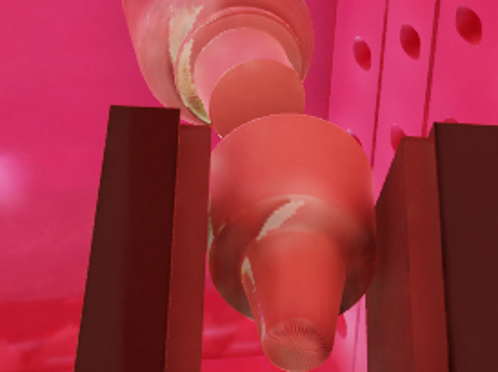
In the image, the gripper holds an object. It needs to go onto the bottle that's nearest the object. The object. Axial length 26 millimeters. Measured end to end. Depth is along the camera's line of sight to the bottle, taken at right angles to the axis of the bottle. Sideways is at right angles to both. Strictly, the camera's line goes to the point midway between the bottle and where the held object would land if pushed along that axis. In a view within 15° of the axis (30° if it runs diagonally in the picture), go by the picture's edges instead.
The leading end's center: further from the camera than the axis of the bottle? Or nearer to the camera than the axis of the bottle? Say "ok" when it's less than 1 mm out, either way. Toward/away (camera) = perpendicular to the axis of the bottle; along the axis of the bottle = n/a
Nearer
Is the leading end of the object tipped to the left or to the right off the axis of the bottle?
Right
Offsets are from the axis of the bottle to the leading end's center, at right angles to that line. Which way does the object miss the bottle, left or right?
left
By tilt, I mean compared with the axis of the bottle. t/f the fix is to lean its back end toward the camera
true
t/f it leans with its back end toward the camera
false
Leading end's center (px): (287, 182)
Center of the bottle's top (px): (257, 104)
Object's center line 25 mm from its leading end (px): (297, 344)
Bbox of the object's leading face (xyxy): [202, 110, 372, 249]
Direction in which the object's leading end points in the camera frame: [0.01, -0.45, 0.89]
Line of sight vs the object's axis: 36.7°
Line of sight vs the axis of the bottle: 28.1°
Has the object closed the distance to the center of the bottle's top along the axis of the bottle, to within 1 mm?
No
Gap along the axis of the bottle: 24.0 mm
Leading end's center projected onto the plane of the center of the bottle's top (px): (243, 92)
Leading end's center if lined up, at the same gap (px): (303, 195)
